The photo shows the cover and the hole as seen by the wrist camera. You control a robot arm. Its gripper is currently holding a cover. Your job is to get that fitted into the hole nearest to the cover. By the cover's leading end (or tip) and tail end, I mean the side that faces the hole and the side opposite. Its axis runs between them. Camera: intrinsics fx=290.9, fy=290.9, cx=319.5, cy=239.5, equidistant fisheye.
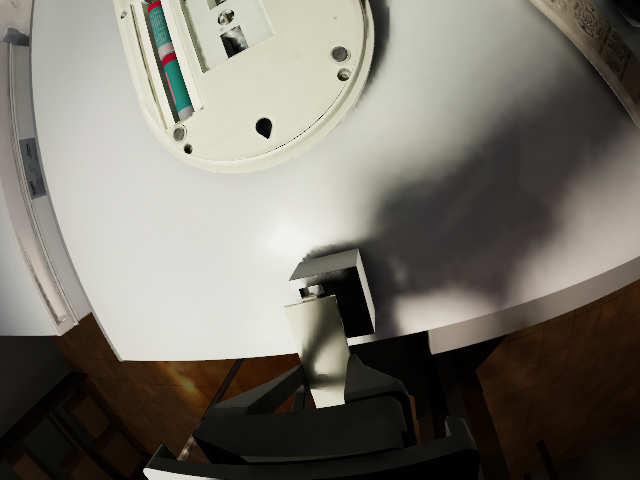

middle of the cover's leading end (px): (312, 297)
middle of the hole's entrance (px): (312, 293)
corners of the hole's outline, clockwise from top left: (298, 288), (321, 284), (326, 298), (303, 302)
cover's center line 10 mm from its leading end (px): (310, 302)
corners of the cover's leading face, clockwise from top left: (303, 296), (319, 292), (320, 298), (305, 301)
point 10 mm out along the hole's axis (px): (309, 301)
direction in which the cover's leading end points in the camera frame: [0.10, -0.09, 0.99]
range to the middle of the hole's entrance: 17.7 cm
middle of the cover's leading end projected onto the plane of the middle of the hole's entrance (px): (314, 291)
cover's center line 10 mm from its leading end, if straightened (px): (309, 306)
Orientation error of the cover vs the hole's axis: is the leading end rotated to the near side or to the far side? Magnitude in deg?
far side, 13°
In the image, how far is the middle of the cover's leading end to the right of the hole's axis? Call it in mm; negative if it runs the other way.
0.8
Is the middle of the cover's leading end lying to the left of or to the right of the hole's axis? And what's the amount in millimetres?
right, 0.8 mm
